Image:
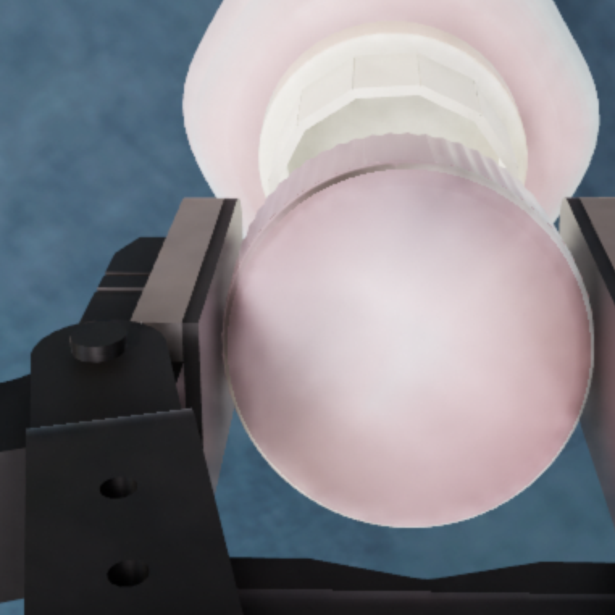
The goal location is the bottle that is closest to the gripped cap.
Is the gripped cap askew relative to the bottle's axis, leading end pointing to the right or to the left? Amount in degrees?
left, 1 degree
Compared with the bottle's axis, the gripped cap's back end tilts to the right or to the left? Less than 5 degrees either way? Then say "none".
none
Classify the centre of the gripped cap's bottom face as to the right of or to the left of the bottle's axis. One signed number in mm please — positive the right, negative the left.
0.4
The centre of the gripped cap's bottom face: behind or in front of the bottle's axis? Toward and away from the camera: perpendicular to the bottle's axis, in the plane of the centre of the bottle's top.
behind
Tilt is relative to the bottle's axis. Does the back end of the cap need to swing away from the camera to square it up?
Yes
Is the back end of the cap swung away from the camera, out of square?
No
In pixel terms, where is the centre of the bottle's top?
[394, 204]
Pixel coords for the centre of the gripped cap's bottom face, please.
[401, 299]
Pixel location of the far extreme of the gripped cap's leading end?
[408, 465]
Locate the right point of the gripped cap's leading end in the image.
[571, 294]
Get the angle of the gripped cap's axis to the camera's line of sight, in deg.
17 degrees
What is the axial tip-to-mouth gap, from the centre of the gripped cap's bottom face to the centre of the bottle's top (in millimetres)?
20.8 mm
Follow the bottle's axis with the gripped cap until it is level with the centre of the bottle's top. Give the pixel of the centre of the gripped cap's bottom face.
[397, 224]
